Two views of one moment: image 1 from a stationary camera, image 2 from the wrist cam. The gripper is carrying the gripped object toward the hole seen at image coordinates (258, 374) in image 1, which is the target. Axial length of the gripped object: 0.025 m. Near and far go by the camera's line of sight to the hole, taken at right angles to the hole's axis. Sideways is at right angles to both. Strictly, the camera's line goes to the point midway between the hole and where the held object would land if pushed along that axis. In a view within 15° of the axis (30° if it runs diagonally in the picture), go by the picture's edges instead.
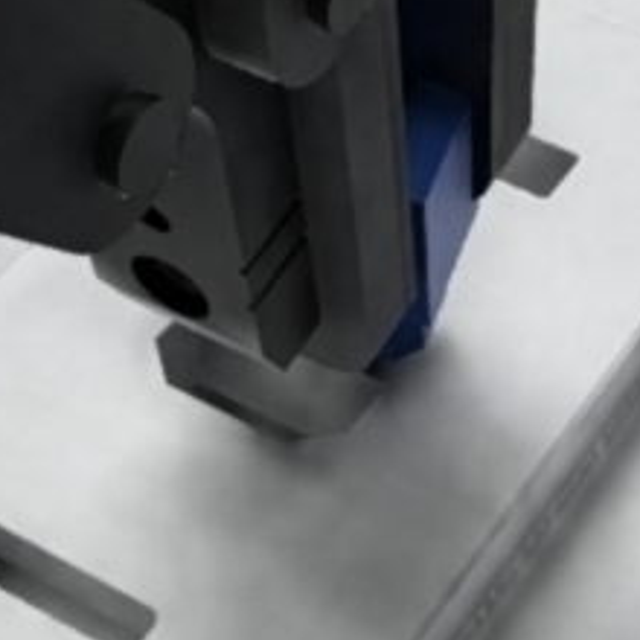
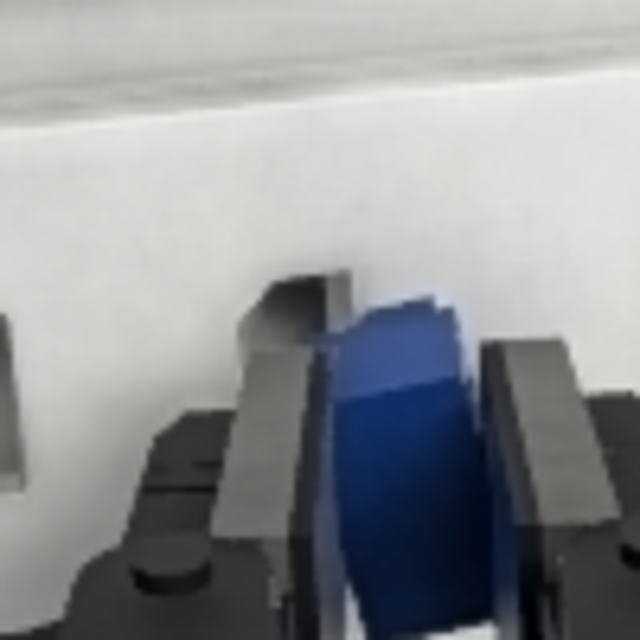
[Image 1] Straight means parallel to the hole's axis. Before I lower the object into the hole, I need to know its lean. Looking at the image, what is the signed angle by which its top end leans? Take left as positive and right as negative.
7°

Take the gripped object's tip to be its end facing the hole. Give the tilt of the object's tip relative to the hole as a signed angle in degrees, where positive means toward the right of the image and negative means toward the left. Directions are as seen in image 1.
+7°

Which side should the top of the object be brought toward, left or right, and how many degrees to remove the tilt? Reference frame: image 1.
Right, 7°

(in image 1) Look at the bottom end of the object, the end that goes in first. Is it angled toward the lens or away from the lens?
away

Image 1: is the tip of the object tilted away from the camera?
yes

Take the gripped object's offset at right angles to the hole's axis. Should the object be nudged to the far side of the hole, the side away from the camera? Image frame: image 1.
No

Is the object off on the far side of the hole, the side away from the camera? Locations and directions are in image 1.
Yes

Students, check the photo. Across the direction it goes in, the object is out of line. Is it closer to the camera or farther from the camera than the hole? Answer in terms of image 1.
Farther

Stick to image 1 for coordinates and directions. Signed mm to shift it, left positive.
6.3 mm

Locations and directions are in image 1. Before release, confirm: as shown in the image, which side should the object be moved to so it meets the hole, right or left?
Left
